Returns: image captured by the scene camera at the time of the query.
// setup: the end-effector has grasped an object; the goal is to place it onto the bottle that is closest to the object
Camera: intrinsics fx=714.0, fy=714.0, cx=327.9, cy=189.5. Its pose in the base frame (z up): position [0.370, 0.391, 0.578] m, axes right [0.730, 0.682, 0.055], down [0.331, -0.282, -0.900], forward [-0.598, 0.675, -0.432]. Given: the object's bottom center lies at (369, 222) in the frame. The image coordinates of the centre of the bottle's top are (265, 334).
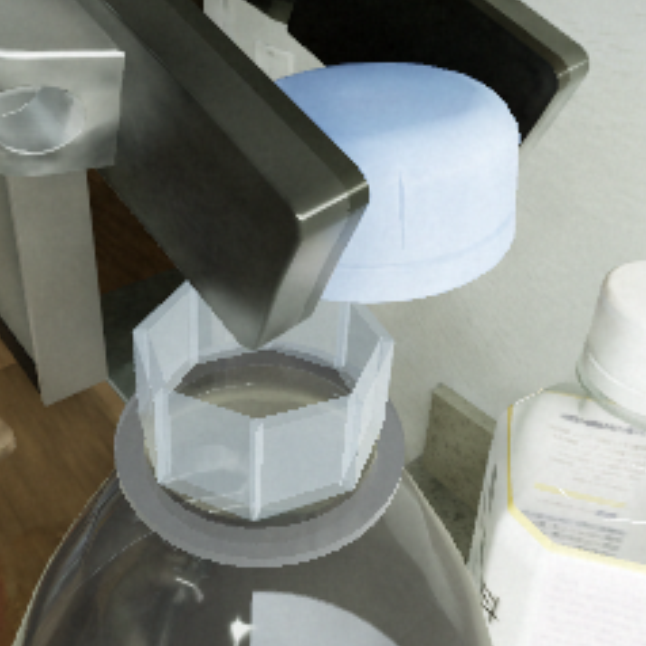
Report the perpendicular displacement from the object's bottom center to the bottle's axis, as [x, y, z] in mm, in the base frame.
[-0.2, -15.4, 0.0]
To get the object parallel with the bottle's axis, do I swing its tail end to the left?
No
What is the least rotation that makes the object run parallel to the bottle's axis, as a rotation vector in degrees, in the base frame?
[-5, 4, 0]
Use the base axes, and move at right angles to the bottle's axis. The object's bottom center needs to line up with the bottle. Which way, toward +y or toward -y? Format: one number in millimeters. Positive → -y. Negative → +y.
15.4
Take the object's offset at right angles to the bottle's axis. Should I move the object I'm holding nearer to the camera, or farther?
I should move it nearer.
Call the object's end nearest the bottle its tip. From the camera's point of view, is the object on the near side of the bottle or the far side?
The far side.
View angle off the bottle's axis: 53 degrees
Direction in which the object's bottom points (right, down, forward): [0.06, 0.90, 0.44]
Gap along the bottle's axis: 7.9 mm
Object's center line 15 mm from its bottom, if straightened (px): (380, 95)
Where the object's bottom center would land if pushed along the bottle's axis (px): (363, 281)
